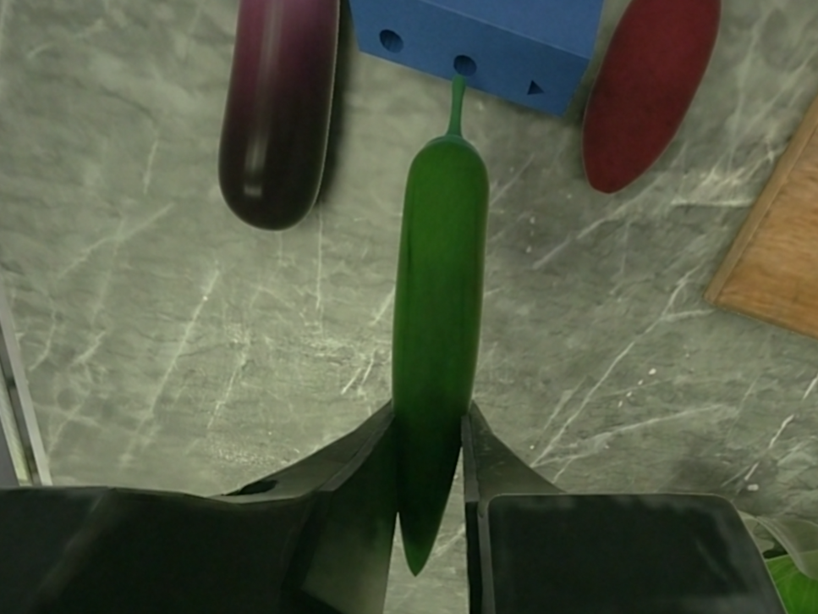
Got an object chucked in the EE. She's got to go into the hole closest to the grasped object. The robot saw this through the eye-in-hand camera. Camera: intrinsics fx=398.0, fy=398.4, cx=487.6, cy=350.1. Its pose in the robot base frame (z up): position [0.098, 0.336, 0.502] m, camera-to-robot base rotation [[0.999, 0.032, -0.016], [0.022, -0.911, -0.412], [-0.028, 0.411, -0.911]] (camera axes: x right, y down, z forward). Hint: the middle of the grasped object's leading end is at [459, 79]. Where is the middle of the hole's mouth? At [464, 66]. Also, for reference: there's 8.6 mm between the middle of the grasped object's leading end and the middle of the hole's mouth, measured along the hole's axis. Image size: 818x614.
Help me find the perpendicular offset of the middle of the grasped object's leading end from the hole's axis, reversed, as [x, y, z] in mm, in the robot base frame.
[-0.3, -1.9, -3.2]

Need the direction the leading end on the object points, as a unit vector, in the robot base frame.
[0.03, 0.86, -0.50]

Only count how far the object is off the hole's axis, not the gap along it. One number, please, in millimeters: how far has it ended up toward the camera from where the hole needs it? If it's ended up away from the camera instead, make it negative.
+4 mm

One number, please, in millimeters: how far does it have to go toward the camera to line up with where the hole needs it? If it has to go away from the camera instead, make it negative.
-4 mm

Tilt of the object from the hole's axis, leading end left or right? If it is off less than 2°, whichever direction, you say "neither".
left

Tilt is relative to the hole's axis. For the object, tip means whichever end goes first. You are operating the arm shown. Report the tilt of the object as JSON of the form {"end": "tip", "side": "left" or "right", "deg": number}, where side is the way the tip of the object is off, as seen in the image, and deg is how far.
{"end": "tip", "side": "left", "deg": 9}

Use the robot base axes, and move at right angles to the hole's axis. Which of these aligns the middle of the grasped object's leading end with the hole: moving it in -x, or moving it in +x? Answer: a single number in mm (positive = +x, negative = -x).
0
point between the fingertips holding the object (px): [434, 394]
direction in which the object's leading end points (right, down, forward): [0.07, -0.99, 0.10]
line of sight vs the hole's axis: 49°
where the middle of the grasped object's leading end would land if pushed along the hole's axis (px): [464, 57]
